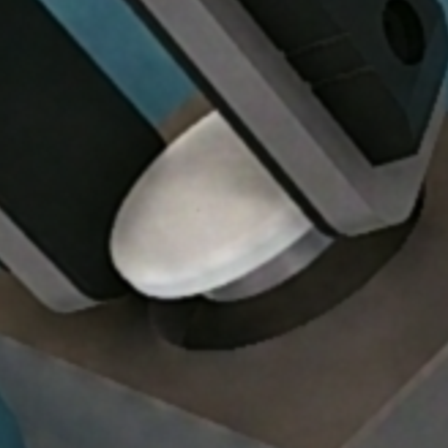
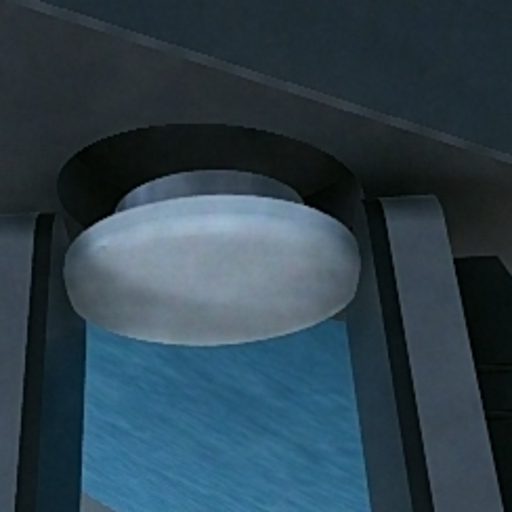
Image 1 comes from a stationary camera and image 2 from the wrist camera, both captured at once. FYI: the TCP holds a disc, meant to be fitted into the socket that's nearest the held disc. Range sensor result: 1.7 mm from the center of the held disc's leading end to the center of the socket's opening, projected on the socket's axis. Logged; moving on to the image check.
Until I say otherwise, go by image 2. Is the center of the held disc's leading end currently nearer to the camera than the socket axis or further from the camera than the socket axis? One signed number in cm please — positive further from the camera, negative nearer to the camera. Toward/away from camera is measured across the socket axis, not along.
0.01
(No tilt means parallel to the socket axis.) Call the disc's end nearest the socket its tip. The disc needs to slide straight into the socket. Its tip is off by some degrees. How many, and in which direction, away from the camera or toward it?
1.7 degrees, away from the camera.
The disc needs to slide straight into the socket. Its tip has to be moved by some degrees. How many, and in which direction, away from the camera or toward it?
1.7 degrees, toward the camera.
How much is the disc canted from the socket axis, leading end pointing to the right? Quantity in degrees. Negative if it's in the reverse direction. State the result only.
-5.2
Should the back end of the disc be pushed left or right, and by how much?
Left, 5.2°
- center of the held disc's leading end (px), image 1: [276, 232]
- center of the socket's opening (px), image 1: [285, 244]
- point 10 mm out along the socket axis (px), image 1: [238, 168]
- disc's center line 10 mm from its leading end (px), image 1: [221, 159]
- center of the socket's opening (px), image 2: [209, 202]
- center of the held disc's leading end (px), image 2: [209, 217]
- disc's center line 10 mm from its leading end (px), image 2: [213, 310]
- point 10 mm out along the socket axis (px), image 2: [203, 294]
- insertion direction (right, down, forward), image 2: [0.06, -0.91, 0.42]
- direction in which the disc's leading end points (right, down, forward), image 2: [-0.03, -0.90, 0.44]
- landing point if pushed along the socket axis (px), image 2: [210, 202]
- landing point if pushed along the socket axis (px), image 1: [284, 244]
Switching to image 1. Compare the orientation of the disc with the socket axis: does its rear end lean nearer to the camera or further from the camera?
further
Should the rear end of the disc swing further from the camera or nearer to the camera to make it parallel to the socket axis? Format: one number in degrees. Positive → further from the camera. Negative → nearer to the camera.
-2.2
